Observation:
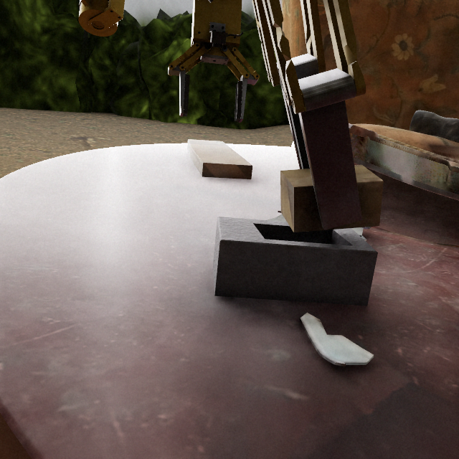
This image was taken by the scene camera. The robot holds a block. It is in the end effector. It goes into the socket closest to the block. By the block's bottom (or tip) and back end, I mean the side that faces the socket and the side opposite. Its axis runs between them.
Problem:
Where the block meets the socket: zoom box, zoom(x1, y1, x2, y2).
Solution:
zoom(180, 70, 420, 310)
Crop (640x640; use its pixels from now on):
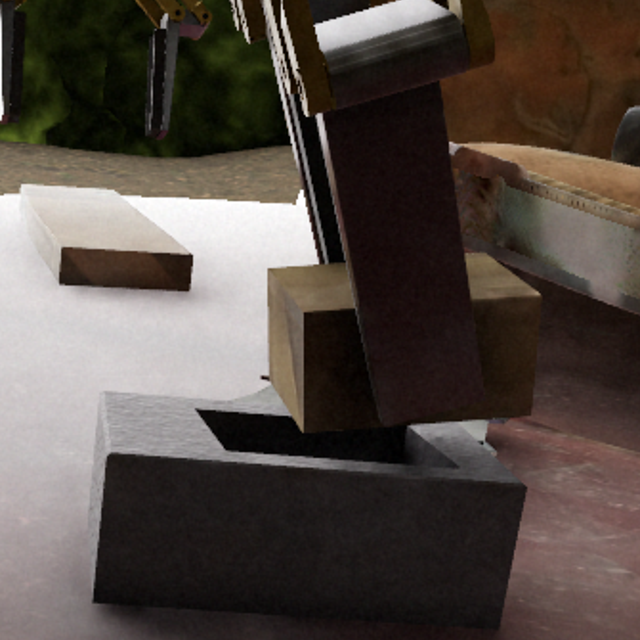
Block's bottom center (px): (393, 397)
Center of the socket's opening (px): (322, 437)
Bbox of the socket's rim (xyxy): [194, 408, 462, 469]
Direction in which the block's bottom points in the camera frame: [0.06, 0.90, 0.44]
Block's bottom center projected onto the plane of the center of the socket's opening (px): (387, 433)
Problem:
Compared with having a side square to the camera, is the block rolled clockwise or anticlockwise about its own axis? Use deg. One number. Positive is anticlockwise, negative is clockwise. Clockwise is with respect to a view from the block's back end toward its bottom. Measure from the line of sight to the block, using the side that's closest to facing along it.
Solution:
14
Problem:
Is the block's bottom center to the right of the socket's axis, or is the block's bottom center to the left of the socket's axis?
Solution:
Right
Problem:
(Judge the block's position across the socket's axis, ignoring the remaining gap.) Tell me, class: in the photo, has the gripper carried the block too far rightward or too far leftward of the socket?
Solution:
It has carried it too far rightward.
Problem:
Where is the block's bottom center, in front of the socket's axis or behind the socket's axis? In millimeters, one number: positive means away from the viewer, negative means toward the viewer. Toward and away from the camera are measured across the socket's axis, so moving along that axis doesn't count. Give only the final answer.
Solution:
11.7
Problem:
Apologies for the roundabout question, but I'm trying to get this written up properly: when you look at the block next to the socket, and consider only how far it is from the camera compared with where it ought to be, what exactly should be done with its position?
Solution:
Move it closer to the camera
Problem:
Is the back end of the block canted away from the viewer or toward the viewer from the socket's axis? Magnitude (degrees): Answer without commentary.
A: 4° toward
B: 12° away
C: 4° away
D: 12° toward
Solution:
D
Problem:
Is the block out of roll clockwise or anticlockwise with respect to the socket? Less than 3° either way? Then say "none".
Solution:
none
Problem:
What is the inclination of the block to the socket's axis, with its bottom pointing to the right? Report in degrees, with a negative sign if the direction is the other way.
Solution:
7
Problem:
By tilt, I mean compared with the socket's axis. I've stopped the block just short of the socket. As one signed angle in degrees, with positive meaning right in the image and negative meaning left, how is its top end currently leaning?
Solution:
-7°
